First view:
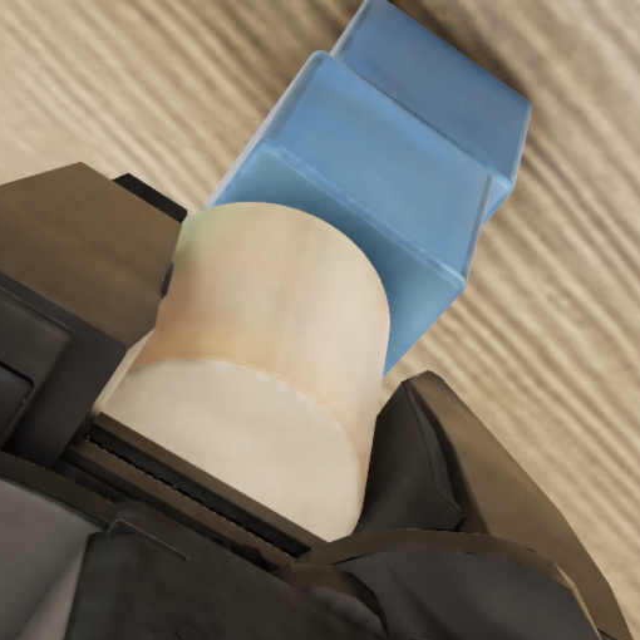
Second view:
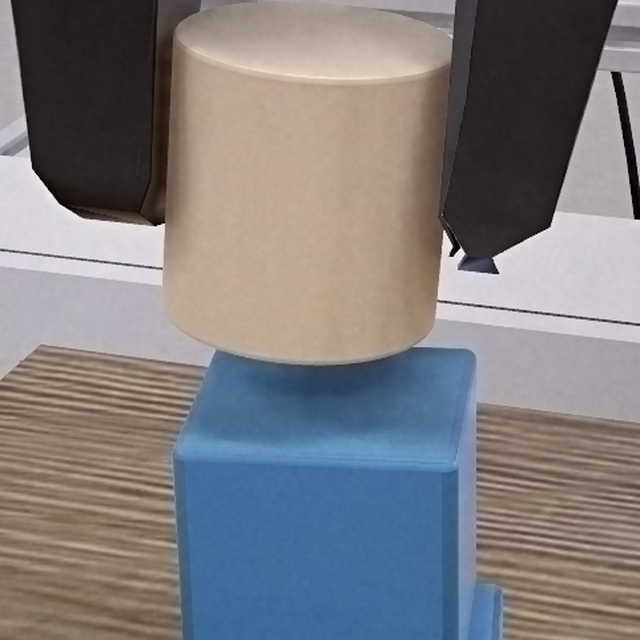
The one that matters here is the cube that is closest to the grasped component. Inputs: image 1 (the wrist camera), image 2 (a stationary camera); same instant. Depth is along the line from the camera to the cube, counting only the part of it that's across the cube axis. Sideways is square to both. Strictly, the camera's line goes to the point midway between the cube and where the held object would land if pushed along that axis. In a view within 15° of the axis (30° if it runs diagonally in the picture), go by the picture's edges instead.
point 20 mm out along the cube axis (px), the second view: [325, 219]
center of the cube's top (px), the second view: [330, 395]
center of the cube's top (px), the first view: [300, 294]
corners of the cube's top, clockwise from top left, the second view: [217, 336], [479, 345], [458, 462], [166, 450]

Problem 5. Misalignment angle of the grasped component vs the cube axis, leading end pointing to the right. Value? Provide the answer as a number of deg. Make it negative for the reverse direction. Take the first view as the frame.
-5

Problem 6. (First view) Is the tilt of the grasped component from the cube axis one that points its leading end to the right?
no
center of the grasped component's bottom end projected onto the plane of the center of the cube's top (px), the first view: [282, 273]
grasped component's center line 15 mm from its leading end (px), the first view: [239, 391]
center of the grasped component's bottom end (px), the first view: [263, 312]

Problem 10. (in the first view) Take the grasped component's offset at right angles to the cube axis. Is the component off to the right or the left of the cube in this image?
The left

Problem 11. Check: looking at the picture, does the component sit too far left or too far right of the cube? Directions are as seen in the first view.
Too far left
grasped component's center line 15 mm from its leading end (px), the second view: [307, 176]
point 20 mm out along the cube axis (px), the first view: [257, 388]
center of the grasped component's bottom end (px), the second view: [298, 311]
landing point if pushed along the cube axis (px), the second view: [300, 390]

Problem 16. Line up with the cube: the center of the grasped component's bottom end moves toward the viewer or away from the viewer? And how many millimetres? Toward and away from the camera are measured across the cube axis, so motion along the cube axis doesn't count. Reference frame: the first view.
2 mm away

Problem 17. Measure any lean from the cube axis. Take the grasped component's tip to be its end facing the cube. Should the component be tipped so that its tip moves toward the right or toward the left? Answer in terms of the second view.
Its tip should move toward the right.

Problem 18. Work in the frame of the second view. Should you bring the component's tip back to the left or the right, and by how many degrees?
The right, 5°
